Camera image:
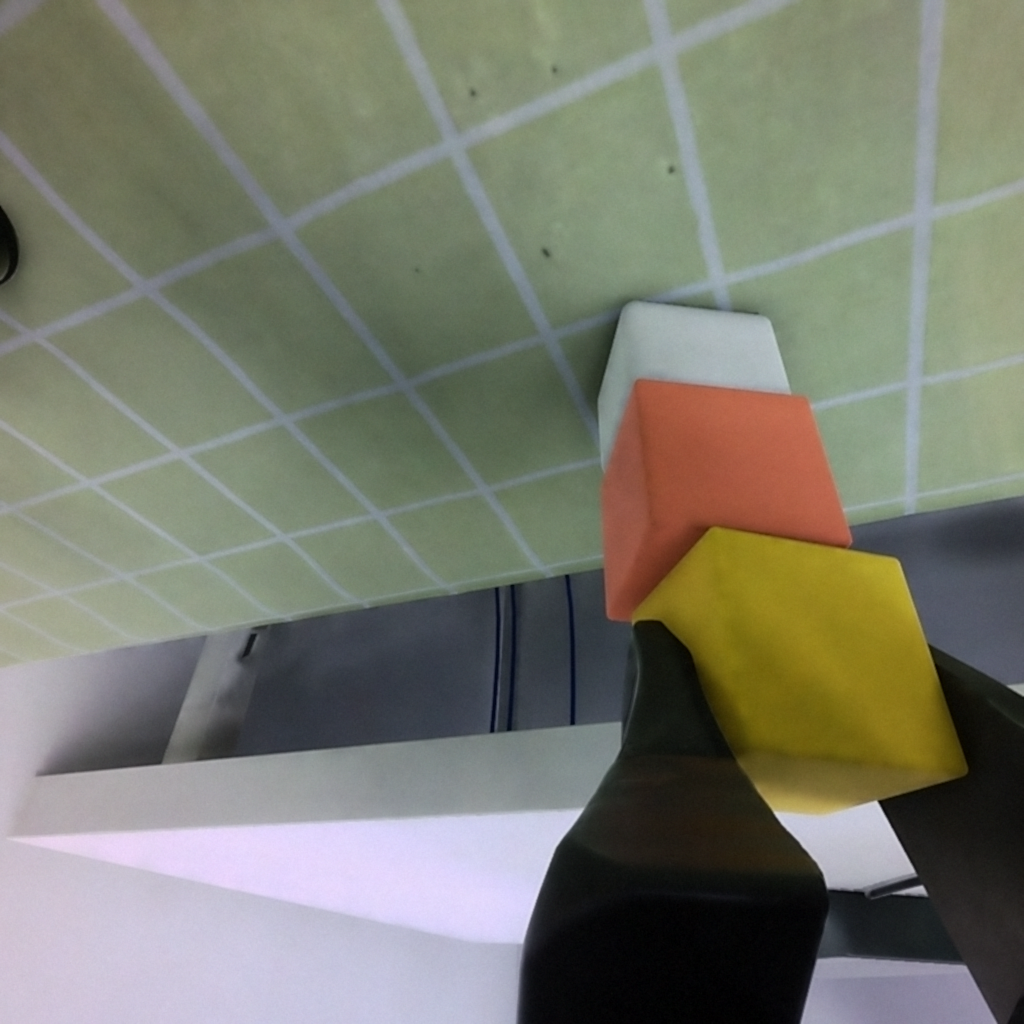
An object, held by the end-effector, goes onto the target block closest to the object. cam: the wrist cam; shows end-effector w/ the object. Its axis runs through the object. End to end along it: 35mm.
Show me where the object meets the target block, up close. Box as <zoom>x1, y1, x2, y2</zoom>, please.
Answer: <zoom>450, 340, 990, 880</zoom>
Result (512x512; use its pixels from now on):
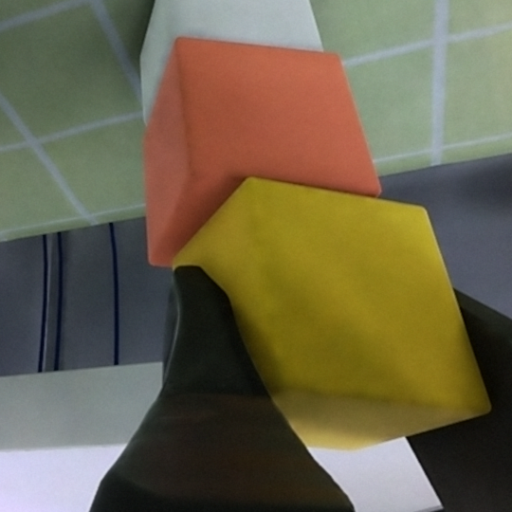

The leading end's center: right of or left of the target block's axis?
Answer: Right

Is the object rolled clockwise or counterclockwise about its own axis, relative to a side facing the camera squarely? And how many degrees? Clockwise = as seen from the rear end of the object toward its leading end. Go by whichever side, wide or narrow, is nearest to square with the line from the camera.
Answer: Clockwise, 35°

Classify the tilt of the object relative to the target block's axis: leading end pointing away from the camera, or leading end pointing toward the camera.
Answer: Toward

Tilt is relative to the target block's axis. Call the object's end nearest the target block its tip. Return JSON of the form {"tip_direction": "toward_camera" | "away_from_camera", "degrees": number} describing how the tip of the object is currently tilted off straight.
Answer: {"tip_direction": "toward_camera", "degrees": 3}

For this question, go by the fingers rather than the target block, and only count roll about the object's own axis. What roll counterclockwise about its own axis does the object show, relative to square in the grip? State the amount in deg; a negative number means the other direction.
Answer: -13

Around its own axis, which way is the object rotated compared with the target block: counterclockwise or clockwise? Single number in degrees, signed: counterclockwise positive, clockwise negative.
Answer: -9

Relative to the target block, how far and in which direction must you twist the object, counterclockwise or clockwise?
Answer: Twist it 9° counterclockwise.

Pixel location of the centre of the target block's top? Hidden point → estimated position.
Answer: (254, 233)

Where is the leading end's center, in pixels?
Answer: (287, 233)

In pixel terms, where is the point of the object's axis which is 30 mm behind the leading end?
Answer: (318, 394)

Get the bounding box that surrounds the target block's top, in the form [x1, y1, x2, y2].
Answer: [147, 173, 386, 281]

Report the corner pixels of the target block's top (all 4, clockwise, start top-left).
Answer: (190, 173), (386, 192), (304, 281), (147, 267)

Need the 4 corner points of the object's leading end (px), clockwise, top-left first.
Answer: (247, 173), (426, 204), (317, 279), (170, 258)

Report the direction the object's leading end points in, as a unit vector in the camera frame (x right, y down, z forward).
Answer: [0.03, -0.83, 0.56]

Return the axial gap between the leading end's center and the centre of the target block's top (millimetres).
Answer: 1.2 mm

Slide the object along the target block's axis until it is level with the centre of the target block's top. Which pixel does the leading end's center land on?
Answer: (286, 228)
